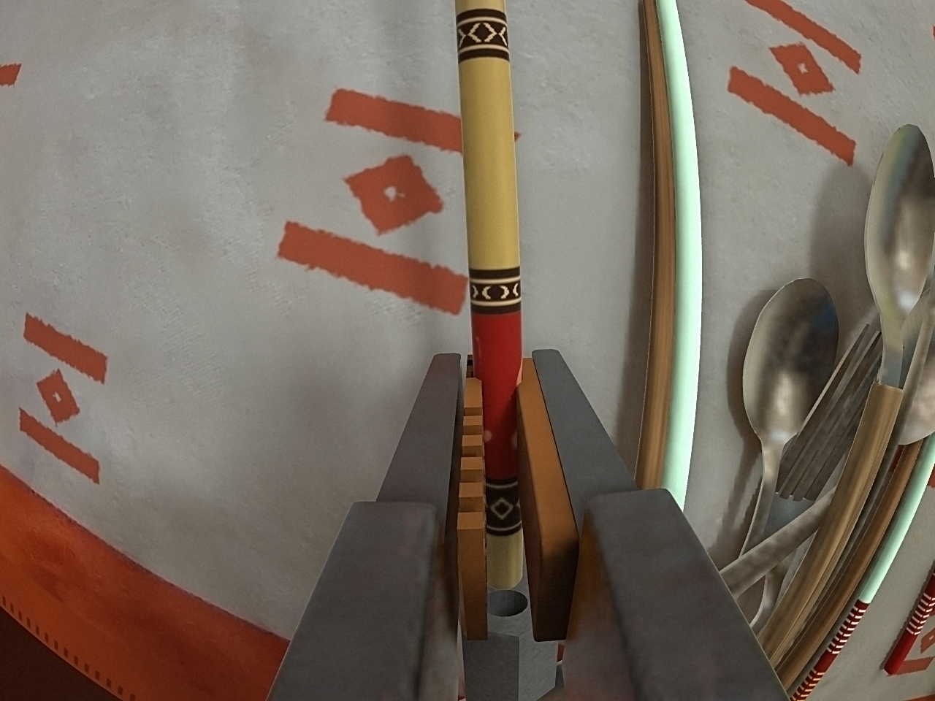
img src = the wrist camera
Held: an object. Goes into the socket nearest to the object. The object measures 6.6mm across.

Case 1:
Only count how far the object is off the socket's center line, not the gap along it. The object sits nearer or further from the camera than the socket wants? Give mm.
Nearer, 3.2 mm.

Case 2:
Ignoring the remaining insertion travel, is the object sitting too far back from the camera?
No.

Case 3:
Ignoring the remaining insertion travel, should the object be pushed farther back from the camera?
Yes.

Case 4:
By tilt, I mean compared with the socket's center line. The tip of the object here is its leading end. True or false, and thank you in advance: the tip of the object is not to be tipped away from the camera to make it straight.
True

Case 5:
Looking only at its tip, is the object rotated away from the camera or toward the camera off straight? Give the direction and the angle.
Away from the camera, 11°
